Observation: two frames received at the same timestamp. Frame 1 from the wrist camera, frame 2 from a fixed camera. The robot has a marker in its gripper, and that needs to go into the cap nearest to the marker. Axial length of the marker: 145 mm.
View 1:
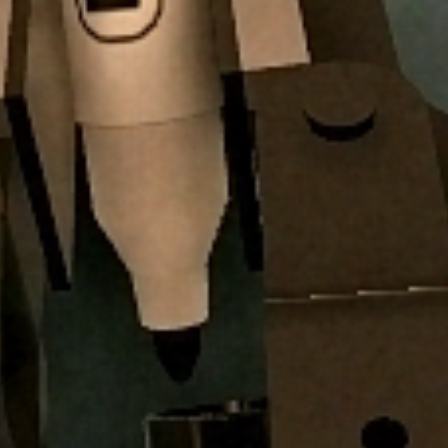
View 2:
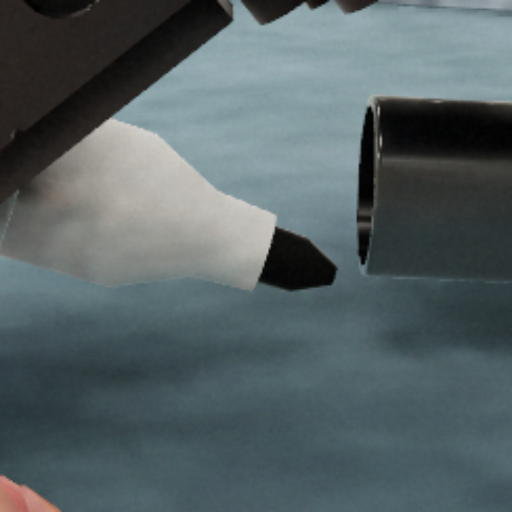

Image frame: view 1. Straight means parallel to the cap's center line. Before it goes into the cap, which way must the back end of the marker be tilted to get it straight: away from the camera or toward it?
The back end must be tilted 15.7° away from the camera.

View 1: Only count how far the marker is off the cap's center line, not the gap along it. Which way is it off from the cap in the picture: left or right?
Left

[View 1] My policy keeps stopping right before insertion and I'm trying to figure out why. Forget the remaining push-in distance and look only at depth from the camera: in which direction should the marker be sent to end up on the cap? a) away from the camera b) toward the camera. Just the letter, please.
b
